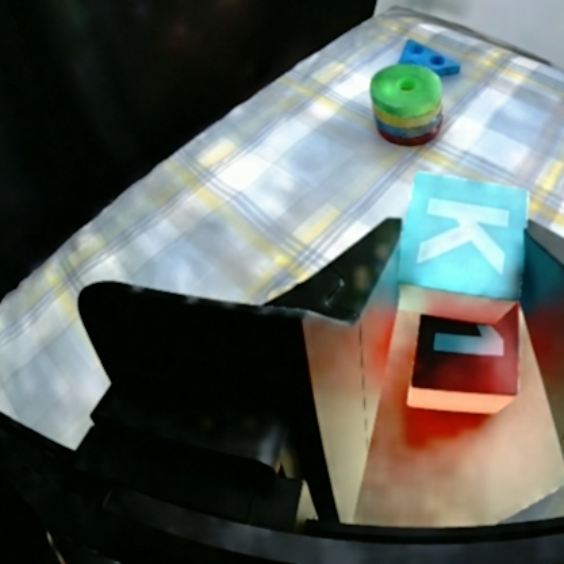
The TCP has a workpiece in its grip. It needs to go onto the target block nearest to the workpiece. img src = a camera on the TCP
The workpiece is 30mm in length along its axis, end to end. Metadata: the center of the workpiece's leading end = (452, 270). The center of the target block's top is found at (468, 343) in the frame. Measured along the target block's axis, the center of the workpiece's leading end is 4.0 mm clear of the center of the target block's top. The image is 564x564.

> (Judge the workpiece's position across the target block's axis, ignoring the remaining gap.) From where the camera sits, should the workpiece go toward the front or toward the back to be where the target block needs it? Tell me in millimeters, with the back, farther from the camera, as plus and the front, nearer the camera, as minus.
-19 mm
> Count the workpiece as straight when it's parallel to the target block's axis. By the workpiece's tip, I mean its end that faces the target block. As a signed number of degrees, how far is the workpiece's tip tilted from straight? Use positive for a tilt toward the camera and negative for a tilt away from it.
-10°
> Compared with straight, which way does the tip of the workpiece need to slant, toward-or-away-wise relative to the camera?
Toward the camera
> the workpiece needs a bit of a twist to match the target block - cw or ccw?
ccw
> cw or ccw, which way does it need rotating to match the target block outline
ccw
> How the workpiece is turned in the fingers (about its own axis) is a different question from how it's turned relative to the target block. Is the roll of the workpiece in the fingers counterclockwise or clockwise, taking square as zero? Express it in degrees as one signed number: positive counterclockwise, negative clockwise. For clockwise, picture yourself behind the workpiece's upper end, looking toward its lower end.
-10
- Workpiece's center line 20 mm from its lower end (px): (460, 247)
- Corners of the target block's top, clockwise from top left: (421, 292), (520, 300), (519, 396), (409, 388)
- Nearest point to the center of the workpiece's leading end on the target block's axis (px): (471, 339)
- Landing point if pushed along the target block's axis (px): (451, 276)
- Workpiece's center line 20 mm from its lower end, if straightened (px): (460, 234)
